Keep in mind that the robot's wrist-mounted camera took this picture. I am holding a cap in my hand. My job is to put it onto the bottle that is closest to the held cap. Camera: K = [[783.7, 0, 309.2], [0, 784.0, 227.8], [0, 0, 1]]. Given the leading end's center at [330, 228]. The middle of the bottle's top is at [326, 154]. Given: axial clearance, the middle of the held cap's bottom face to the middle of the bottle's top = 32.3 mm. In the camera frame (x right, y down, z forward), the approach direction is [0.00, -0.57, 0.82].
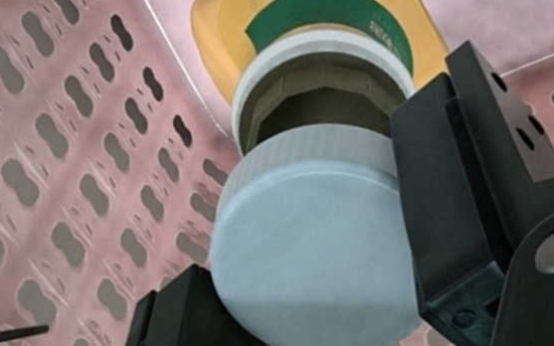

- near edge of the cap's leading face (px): [326, 122]
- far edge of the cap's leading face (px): [334, 319]
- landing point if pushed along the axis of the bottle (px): [326, 137]
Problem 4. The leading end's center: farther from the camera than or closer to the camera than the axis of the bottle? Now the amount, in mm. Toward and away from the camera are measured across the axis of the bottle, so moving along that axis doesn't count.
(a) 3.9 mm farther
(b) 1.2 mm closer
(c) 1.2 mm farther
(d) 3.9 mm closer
d
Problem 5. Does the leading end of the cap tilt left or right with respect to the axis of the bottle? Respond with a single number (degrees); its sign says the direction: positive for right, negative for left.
4
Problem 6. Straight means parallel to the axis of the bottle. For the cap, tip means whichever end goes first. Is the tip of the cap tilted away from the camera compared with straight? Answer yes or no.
yes
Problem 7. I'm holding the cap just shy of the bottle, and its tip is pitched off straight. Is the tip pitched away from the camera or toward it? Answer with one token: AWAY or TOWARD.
AWAY
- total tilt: 5°
